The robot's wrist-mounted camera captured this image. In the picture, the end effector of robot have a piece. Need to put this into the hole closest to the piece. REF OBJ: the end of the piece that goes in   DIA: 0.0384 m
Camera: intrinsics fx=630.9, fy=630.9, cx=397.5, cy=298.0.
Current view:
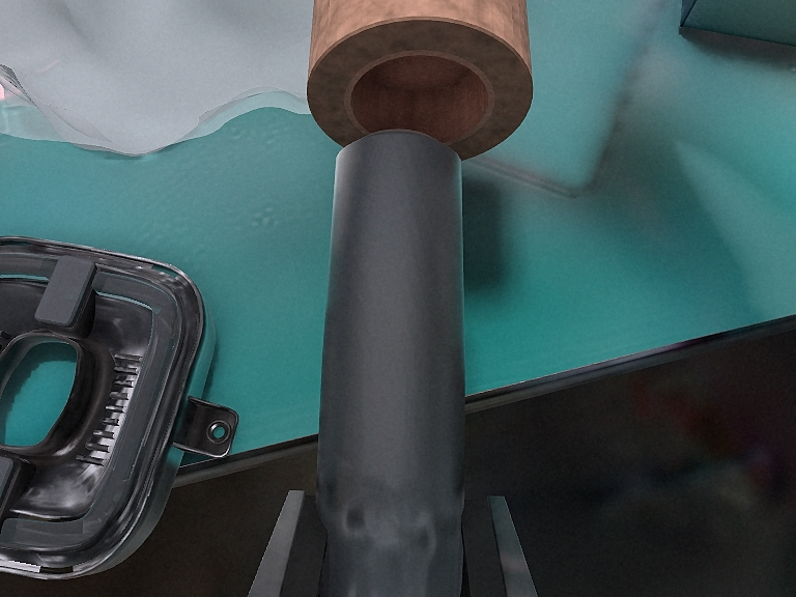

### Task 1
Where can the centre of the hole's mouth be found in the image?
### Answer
[419, 105]

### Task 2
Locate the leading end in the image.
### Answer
[399, 150]

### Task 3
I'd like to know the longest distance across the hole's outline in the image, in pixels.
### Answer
138 px

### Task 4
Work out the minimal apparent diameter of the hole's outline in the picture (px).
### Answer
90 px

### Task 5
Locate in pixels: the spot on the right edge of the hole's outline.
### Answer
[488, 105]

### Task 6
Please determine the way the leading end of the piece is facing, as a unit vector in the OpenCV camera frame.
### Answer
[0.03, -0.97, 0.24]

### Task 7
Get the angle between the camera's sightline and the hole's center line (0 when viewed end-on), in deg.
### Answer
51.3°

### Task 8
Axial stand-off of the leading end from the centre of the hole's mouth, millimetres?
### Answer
18 mm

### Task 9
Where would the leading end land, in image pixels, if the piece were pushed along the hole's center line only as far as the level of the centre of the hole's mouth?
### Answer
[399, 103]

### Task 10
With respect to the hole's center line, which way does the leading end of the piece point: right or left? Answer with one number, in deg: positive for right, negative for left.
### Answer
0.9

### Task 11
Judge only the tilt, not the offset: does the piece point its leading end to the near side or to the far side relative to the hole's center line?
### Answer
Near side

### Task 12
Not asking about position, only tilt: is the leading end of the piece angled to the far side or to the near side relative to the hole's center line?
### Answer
Near side
